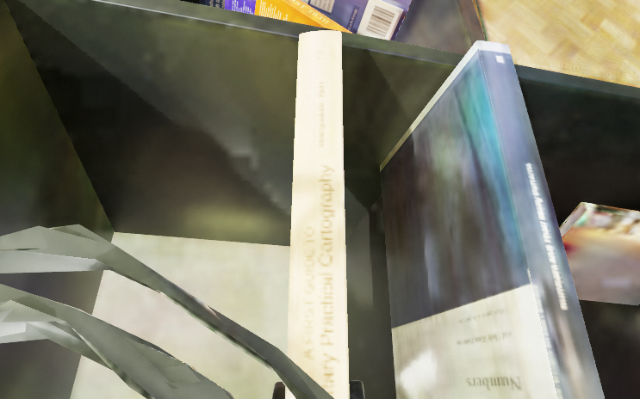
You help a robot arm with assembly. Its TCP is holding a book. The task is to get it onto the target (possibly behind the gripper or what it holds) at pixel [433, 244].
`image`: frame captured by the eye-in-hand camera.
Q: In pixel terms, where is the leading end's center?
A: (345, 253)
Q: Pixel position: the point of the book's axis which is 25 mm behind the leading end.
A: (309, 253)
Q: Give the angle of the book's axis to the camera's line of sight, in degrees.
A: 89°
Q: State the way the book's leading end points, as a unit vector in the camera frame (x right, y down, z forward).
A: [1.00, -0.01, -0.08]
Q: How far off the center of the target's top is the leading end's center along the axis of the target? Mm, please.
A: 71 mm
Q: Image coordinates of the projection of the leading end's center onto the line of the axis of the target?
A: (343, 236)
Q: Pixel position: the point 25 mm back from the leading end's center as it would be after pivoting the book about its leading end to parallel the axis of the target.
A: (309, 250)
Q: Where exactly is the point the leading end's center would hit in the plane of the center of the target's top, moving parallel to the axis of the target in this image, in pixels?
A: (438, 261)
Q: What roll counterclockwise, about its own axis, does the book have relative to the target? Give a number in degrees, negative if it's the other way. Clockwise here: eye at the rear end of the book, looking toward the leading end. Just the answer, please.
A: -1
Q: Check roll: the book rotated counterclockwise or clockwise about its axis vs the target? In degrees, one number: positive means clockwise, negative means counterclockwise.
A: 1
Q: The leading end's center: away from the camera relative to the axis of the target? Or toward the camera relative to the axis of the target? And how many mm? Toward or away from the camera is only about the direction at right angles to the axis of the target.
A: Toward, 8 mm
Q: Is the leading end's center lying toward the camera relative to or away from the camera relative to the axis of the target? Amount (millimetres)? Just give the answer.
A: Toward, 8 mm
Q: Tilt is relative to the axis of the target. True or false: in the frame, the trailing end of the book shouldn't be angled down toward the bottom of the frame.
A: True
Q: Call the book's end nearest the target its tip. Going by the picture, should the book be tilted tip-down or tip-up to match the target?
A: tip-down
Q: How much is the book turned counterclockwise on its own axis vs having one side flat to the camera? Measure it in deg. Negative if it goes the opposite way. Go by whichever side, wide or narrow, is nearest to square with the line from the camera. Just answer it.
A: 16
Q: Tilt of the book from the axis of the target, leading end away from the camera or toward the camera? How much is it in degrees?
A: Toward, 16°
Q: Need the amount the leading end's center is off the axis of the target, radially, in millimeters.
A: 14 mm
